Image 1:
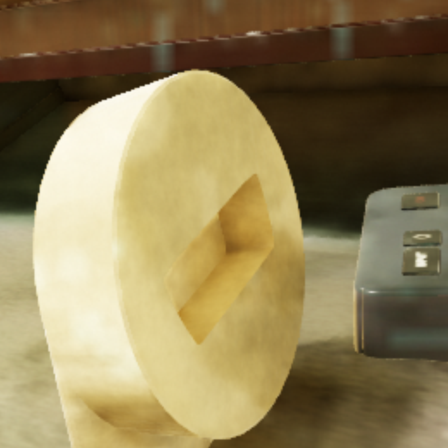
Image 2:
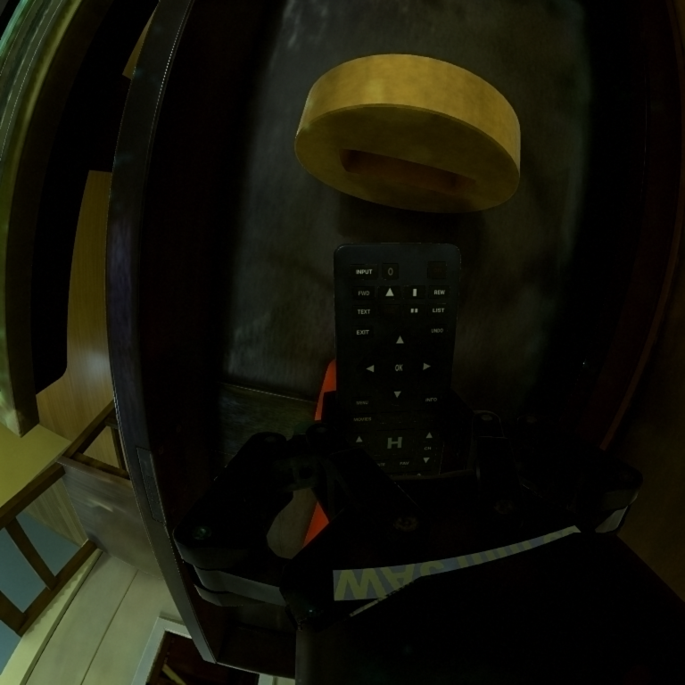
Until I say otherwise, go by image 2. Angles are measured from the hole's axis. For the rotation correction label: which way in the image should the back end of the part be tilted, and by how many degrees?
Left, 10°

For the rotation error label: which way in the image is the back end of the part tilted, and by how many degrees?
Right, 10°

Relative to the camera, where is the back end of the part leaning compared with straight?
Away from the camera

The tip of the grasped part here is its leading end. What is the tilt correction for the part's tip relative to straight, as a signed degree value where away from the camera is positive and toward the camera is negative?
+13°

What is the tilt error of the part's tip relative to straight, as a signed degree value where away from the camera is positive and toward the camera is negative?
-13°

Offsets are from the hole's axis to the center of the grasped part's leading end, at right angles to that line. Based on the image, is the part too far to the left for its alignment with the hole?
No

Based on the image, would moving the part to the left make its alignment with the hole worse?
No

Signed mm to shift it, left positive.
1 mm

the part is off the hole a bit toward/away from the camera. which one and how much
away, 9 mm

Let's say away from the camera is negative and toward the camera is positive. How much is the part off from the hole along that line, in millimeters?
-9 mm

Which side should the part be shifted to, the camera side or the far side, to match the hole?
The camera side, 9 mm.
